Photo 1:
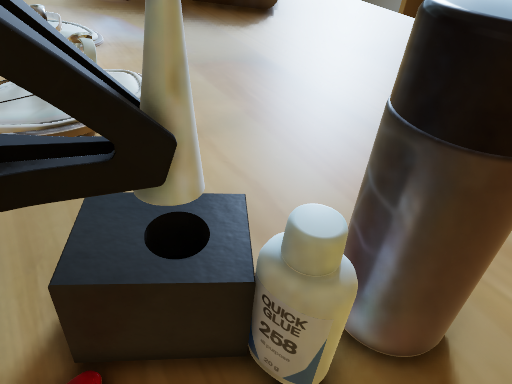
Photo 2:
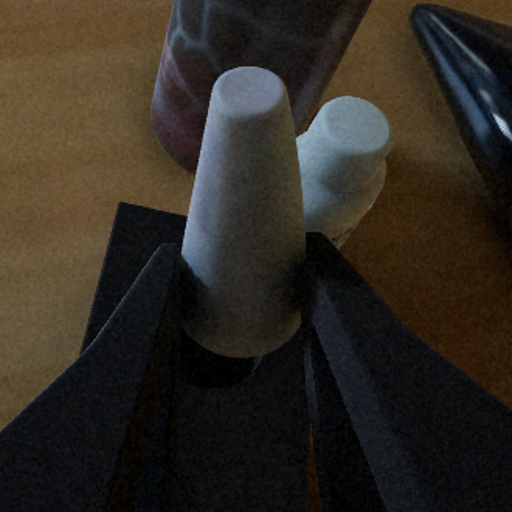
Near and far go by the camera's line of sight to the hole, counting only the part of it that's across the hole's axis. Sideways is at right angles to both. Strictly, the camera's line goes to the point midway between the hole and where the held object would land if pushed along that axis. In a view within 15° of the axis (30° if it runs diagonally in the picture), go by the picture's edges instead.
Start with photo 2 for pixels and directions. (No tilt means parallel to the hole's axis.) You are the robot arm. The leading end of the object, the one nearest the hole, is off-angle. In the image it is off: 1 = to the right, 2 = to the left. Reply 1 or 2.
1
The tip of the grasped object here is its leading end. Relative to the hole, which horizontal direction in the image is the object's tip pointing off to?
Right
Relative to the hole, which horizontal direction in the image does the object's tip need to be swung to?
Left
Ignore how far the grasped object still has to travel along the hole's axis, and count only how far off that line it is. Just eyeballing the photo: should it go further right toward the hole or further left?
It should go further left.
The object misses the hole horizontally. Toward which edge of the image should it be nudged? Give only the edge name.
left
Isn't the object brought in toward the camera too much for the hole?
Yes
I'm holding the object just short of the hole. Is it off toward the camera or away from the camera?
It's off toward the camera.
